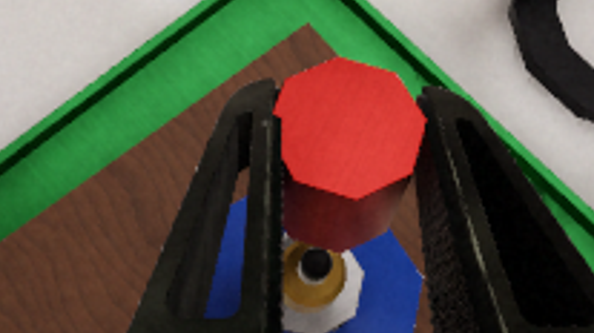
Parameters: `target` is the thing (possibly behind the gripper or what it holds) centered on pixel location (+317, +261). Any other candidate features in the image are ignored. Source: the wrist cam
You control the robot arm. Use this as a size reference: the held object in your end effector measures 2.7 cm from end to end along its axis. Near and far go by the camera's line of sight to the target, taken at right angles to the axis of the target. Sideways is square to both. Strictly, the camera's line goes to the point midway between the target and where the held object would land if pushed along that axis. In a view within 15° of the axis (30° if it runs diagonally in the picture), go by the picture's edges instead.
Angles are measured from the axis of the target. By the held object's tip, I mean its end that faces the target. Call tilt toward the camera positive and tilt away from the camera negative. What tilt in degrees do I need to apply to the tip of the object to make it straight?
-3°
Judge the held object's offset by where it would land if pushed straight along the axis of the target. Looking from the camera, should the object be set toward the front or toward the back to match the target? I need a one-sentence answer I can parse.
It should be set toward the front.
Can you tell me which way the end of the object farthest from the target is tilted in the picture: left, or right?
Left
